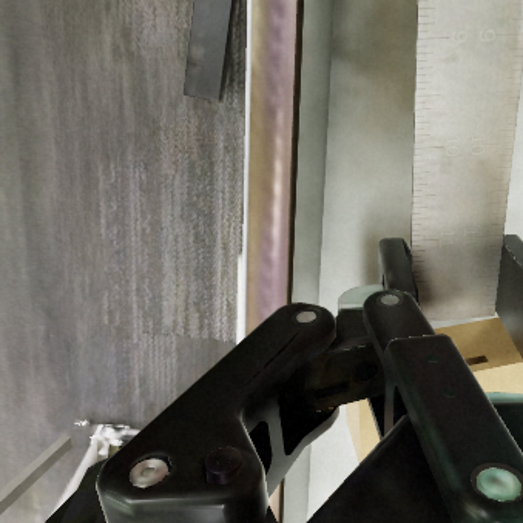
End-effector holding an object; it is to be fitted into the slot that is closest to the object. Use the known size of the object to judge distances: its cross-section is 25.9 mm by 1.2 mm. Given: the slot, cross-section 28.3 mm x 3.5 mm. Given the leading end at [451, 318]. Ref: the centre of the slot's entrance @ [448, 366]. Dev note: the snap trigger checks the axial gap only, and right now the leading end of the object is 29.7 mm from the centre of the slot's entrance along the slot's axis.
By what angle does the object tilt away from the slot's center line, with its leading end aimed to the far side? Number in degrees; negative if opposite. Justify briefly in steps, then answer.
If it were straight, the object would be seen about 51° from end-on
It's seen about 59° from end-on
Its rear end leans 59 - 51 = 8° to the far side, so its leading end points to the near side
Answer: -8
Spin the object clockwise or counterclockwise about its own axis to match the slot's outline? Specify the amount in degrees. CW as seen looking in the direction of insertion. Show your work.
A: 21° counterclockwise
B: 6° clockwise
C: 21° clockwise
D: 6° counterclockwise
Across its leading end, its midline runs from [408, 322] to [494, 315]
Matched to the slot, that would run from [409, 324] to [492, 312]
So it's rolled about 6° clockwise
Answer: D
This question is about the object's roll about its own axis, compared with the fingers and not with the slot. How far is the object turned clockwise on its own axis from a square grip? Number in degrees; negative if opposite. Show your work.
Across its leading end, its midline runs from [408, 322] to [494, 315]
Square in the fingers, that would run from [407, 320] to [495, 317]
So it's rolled about 5° counterclockwise
Answer: -5
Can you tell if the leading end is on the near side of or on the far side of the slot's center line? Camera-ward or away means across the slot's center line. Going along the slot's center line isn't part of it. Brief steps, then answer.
Leading end at [451, 318], slot at [448, 366]
Gap along the axis ≈ 29.7 mm
Pushed straight in, it lands at [445, 388]
Its miss has a component of 23.0 px to the near side
Scale that way ≈ 2.13 px/mm
Offset = 23.0 / 2.13 = 10.8 mm
Answer: near side
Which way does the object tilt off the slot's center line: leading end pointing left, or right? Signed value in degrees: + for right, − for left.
+1
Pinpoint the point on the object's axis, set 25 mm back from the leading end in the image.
[457, 241]
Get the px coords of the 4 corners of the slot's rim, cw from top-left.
[407, 370], [484, 355], [488, 361], [410, 377]
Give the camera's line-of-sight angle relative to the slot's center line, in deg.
46
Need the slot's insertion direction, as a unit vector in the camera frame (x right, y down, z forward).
[0.06, 0.82, 0.58]
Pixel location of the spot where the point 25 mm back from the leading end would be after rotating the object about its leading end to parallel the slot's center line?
[457, 247]
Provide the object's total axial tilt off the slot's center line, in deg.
8
